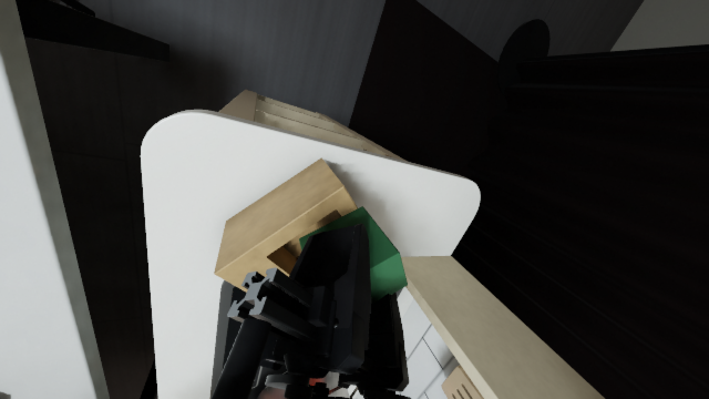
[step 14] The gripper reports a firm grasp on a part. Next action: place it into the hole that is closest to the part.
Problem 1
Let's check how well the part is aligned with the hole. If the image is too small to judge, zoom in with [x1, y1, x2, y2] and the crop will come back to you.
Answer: [210, 120, 460, 370]
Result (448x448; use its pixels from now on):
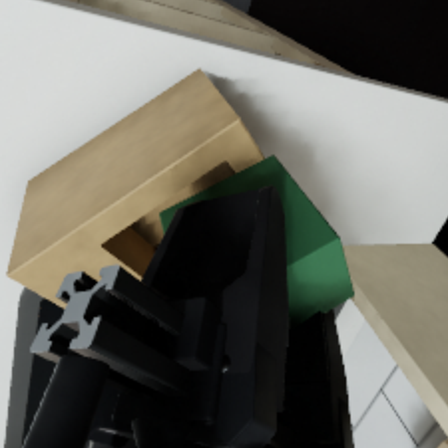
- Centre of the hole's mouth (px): (192, 231)
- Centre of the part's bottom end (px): (231, 210)
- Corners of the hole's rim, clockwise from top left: (99, 245), (226, 159), (269, 219), (162, 293)
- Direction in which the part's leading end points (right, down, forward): [-0.37, -0.48, 0.80]
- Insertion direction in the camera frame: [-0.37, -0.47, 0.80]
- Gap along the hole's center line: 1 mm
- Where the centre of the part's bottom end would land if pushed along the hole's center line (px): (230, 207)

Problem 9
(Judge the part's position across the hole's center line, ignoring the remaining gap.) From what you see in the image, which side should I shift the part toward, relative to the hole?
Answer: The left

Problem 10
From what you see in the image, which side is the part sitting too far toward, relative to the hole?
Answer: The right

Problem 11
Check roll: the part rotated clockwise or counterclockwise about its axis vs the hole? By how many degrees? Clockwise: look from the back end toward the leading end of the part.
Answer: Clockwise, 9°

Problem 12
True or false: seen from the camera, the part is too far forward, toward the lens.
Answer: True

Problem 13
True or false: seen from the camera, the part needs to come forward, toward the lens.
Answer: False
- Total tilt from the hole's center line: 1°
